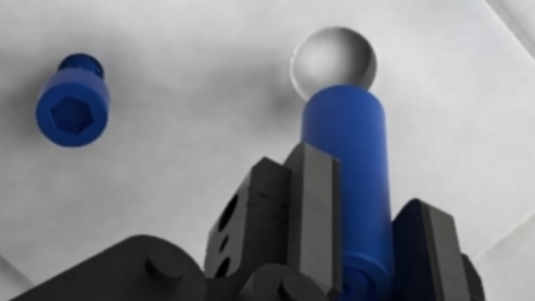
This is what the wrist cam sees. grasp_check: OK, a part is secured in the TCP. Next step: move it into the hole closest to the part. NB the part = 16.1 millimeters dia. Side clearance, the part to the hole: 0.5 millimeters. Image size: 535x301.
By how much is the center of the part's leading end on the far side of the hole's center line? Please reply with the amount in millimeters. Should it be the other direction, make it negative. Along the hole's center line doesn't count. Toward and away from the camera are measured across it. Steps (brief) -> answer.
Leading end at (343,119), hole at (333,68)
Gap along the axis ≈ 12.8 mm
Pushed straight in, it lands at (335,94)
Its miss has a component of 25.4 px further from the camera
Scale that way ≈ 4.61 px/mm
Offset = 25.4 / 4.61 = 5.5 mm
Answer: +5.5
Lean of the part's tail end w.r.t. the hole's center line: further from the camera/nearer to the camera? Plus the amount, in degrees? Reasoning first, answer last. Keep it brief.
Leading end at (343,119)
30 mm back along its center line: (343,216)
If it were straight, that would be at (366,189)
The difference has a component of 19.9 px further from the camera
At about 5.25 px/mm, that's 19.9 / 5.25 = 3.8 mm
Its tail end leans asin(3.8 / 30) = 7° that way, so its leading end points nearer to the camera
Answer: 7° further
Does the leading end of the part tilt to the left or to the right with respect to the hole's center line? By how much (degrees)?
10° right
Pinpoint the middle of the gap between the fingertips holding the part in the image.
(346,242)
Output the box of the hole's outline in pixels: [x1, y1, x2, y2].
[290, 27, 375, 108]
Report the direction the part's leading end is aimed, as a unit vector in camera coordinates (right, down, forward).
[0.01, -0.51, 0.86]
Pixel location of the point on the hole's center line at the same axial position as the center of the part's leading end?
(341,91)
